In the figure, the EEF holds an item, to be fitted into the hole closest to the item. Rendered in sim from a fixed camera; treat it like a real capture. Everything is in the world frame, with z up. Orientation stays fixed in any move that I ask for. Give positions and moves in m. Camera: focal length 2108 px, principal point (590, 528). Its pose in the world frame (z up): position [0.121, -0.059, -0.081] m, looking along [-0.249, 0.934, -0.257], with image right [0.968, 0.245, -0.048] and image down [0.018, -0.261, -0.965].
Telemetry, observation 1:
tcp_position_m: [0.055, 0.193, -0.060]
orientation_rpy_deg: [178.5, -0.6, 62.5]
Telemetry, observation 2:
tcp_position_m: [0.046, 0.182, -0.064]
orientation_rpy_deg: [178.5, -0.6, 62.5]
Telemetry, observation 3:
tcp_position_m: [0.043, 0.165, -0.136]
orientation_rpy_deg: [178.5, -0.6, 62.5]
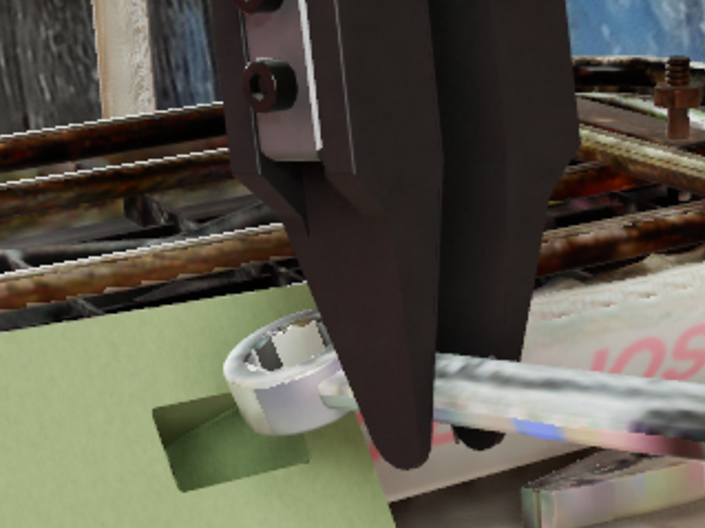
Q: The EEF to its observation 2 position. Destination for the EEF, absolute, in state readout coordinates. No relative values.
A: [0.046, 0.182, -0.064]
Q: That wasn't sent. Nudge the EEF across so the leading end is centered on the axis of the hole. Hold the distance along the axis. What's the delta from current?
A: [0.002, -0.002, -0.006]
